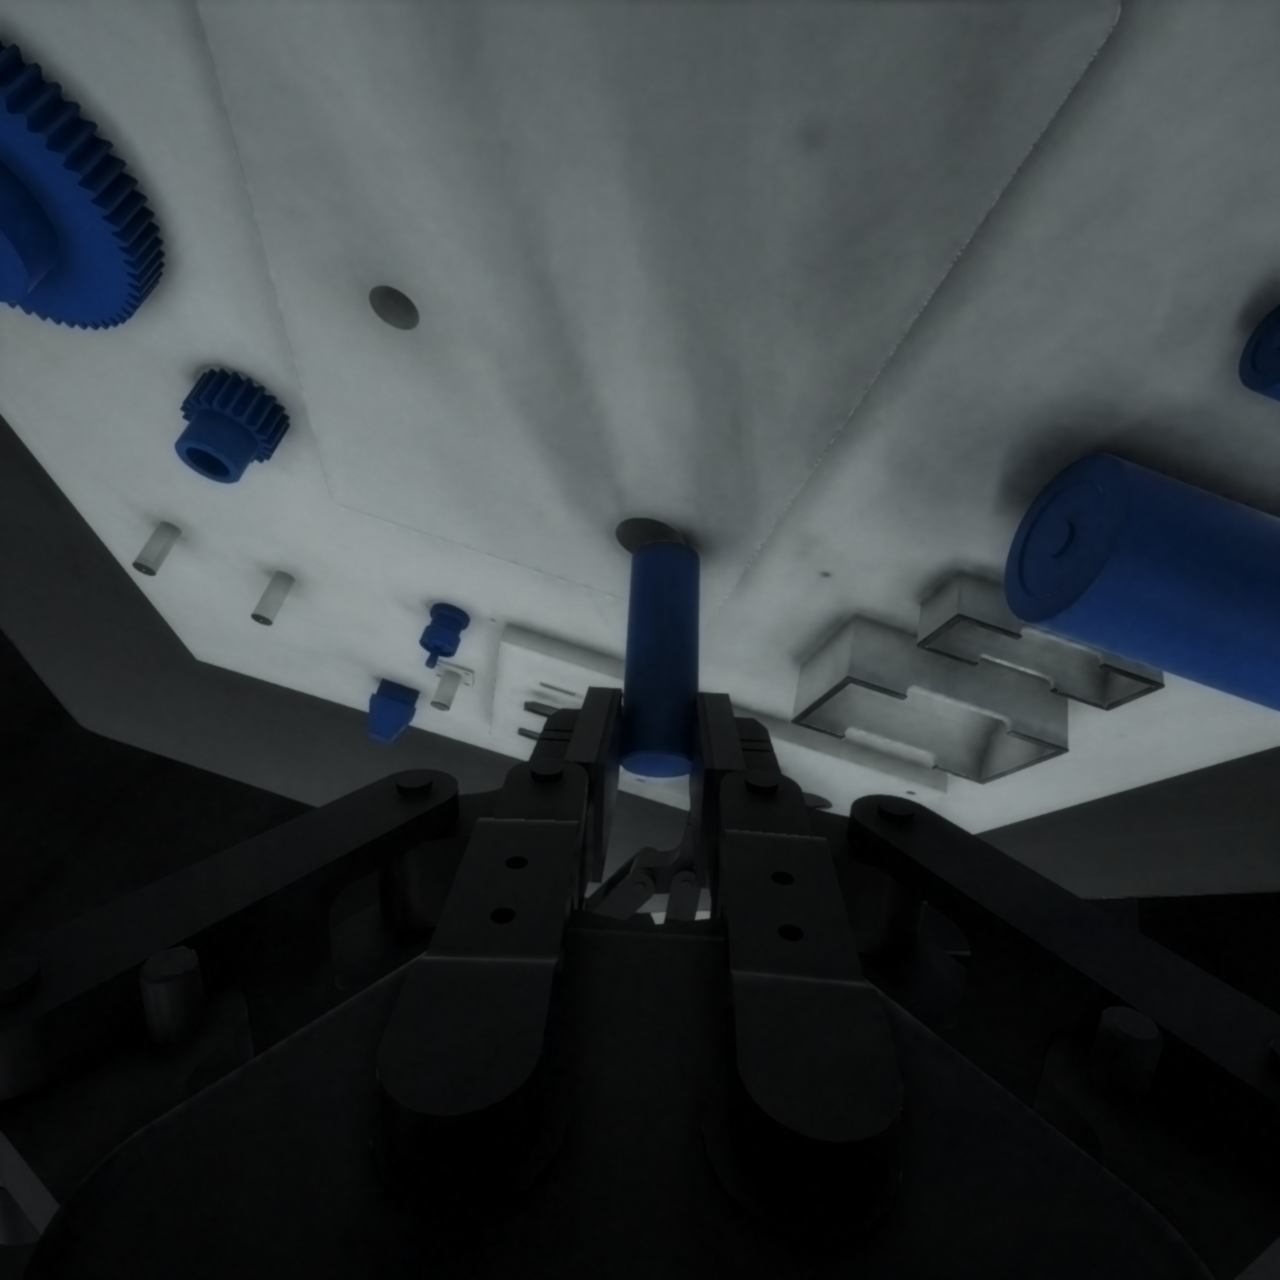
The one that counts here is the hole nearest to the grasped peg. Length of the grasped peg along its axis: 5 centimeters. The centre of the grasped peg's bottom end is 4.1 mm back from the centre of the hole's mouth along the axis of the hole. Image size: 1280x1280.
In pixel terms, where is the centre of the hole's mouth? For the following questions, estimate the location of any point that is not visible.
(650, 540)

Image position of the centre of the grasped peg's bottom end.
(665, 558)

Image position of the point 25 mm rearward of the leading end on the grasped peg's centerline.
(661, 654)

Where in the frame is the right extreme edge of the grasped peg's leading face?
(699, 563)

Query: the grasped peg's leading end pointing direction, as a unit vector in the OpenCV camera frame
[0.05, -0.88, 0.46]

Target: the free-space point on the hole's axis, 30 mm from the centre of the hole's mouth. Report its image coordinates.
(617, 651)

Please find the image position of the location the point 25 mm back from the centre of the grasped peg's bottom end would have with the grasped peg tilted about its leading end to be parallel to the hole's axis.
(639, 652)

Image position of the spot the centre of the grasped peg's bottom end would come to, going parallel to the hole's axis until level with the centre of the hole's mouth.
(669, 544)

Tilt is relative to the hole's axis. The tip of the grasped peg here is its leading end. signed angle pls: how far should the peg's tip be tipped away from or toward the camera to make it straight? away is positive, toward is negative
-2°

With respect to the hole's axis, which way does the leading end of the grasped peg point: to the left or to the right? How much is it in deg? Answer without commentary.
11 deg left

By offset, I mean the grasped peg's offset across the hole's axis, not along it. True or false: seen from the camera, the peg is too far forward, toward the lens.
True

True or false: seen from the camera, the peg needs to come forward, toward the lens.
False
